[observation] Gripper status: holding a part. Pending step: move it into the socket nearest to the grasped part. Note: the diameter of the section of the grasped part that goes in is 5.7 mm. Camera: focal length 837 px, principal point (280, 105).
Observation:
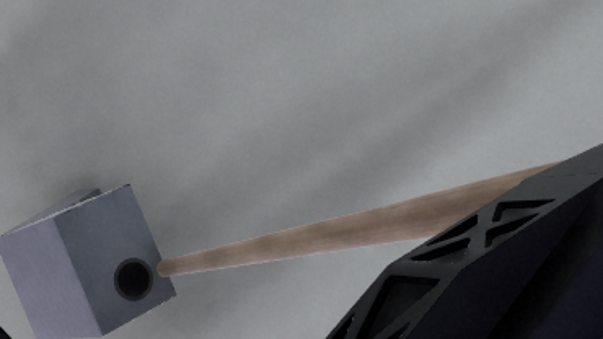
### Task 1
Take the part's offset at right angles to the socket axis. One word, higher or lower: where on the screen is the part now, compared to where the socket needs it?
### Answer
higher
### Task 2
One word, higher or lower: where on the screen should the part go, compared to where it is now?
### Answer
lower
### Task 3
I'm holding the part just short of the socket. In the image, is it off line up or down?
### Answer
up
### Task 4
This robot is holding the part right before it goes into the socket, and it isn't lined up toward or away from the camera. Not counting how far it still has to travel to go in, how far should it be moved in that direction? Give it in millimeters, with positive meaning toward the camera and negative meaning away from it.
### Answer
+8 mm
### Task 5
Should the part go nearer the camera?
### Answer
Yes
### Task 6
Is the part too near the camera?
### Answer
No
